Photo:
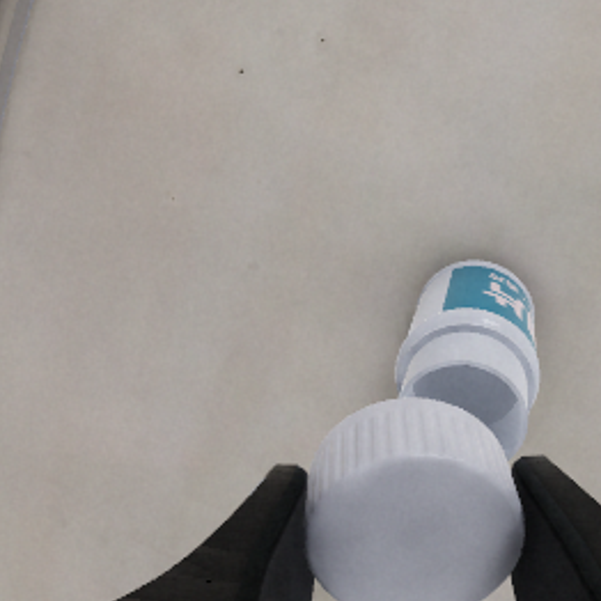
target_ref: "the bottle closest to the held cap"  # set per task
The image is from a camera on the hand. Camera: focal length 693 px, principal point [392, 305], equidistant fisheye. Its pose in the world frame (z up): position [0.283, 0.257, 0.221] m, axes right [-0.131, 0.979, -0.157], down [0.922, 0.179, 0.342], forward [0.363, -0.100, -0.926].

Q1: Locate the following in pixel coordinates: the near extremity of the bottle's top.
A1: [473, 360]

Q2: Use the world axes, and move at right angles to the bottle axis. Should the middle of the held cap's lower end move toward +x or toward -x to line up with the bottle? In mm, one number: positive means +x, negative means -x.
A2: 6.5

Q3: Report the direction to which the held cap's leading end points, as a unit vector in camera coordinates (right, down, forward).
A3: [-0.05, -0.34, 0.94]

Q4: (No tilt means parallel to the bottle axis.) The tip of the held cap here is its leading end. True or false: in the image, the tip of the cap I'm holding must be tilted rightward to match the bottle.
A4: True

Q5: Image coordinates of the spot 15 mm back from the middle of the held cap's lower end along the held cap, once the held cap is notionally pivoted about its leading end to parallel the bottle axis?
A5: [395, 536]

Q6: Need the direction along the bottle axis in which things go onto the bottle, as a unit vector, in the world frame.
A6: [0.00, 0.00, -1.00]

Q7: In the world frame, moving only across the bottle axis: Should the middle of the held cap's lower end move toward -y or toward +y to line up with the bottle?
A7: +y

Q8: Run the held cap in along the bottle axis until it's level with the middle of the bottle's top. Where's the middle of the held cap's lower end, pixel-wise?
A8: [431, 389]

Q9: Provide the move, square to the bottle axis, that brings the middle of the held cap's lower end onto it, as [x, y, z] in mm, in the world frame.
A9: [6.5, 8.1, 0.0]

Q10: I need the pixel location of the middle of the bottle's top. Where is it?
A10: [461, 421]

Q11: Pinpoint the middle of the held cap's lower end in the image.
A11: [408, 484]

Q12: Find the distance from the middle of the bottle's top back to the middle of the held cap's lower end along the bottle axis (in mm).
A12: 37.4 mm

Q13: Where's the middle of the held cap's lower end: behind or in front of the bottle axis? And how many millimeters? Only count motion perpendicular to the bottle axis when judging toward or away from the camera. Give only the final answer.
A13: in front, 6.6 mm

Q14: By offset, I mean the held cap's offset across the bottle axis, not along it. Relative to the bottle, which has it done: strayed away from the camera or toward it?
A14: toward

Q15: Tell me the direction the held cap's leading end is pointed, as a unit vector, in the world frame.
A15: [0.04, -0.20, -0.98]
